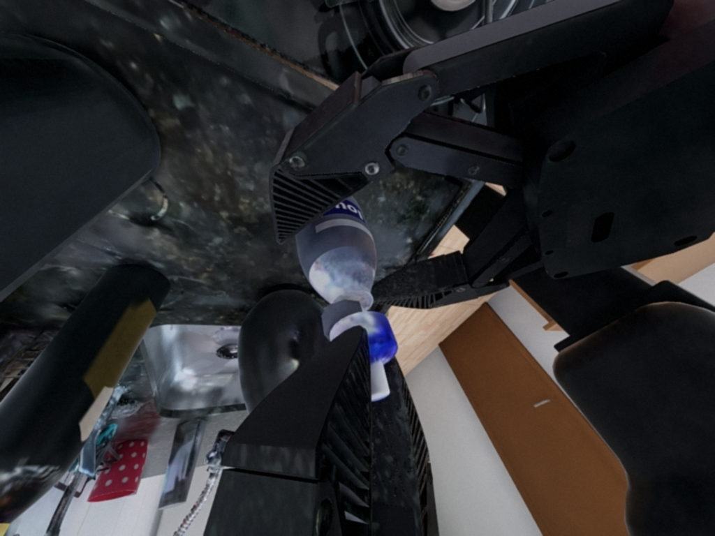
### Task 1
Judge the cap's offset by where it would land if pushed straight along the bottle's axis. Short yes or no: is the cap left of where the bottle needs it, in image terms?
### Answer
No
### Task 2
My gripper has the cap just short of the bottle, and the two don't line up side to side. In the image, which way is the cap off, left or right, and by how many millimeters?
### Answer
Right, 6.1 mm
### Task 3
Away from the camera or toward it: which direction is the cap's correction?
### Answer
Away from the camera.
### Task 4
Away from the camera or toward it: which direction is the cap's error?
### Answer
Toward the camera.
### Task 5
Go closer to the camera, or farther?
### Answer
Farther.
